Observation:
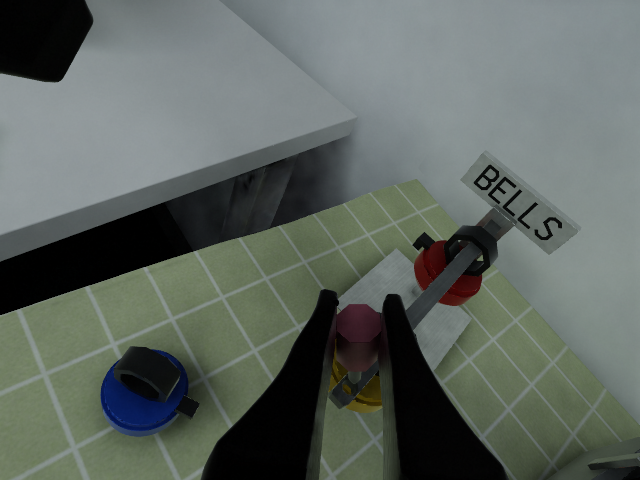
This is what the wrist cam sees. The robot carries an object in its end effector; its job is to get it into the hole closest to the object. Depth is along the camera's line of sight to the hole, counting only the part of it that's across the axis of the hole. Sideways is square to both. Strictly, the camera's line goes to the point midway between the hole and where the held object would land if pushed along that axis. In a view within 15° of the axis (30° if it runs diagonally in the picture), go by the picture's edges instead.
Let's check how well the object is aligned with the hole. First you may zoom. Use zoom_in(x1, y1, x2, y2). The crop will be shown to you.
zoom_in(310, 320, 410, 420)
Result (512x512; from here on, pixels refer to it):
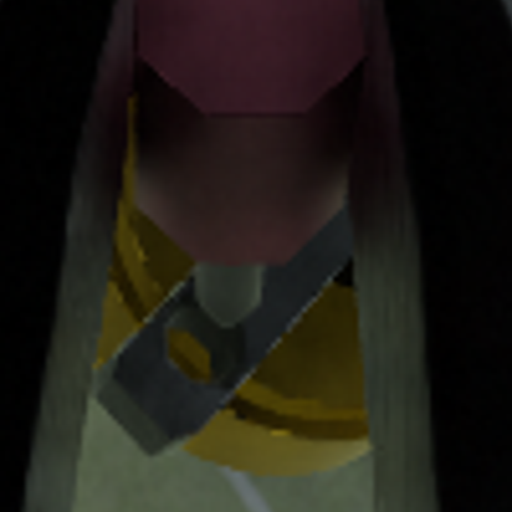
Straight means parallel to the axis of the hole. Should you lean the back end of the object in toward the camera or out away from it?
away
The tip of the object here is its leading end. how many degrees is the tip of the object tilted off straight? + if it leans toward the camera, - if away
-14°
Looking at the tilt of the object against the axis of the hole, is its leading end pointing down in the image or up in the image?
down
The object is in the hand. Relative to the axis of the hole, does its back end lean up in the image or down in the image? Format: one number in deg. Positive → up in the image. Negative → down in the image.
16
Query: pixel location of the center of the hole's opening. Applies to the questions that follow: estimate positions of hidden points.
[204, 341]
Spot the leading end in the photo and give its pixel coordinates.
[226, 315]
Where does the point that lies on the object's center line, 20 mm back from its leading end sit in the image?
[234, 205]
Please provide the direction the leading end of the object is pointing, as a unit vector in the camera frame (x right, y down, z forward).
[0.03, 0.66, 0.75]
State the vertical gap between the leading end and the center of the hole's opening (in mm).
5
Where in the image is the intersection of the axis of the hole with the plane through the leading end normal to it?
[226, 322]
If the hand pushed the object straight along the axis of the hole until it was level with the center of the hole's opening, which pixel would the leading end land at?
[204, 334]
